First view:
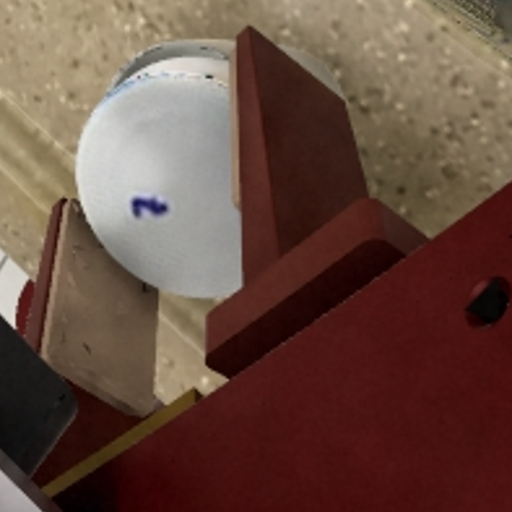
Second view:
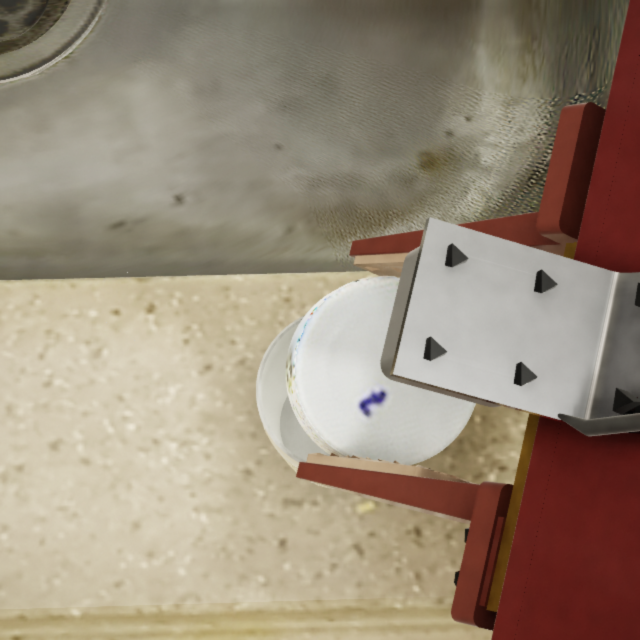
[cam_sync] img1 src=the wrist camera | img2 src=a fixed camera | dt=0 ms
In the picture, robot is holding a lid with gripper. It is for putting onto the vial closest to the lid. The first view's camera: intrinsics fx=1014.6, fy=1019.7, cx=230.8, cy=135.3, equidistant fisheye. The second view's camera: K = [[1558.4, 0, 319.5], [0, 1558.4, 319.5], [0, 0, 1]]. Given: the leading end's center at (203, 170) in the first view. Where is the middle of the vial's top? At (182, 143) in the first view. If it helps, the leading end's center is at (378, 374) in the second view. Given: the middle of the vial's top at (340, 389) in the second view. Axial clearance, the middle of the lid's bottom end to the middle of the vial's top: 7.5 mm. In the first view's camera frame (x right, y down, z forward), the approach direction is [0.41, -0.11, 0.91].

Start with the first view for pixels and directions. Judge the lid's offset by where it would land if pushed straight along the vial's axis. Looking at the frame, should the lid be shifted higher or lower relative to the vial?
Higher
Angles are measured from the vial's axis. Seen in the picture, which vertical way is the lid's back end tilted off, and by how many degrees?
Down, 14°
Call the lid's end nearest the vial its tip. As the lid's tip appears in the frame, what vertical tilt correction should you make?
Tip tilted down
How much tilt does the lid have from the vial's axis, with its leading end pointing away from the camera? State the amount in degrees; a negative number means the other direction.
+2
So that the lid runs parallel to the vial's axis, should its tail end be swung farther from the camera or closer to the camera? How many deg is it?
Farther, 2°
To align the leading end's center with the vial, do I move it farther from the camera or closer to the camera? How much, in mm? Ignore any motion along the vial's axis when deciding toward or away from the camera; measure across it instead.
Farther, 6.4 mm
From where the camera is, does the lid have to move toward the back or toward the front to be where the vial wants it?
back
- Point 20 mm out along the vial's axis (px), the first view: (130, 156)
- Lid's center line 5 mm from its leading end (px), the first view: (194, 180)
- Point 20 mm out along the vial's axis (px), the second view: (340, 371)
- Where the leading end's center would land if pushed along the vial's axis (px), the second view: (377, 381)
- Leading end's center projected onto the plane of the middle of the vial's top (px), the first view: (220, 164)
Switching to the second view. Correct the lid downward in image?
Yes
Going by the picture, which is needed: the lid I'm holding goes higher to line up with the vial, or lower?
lower
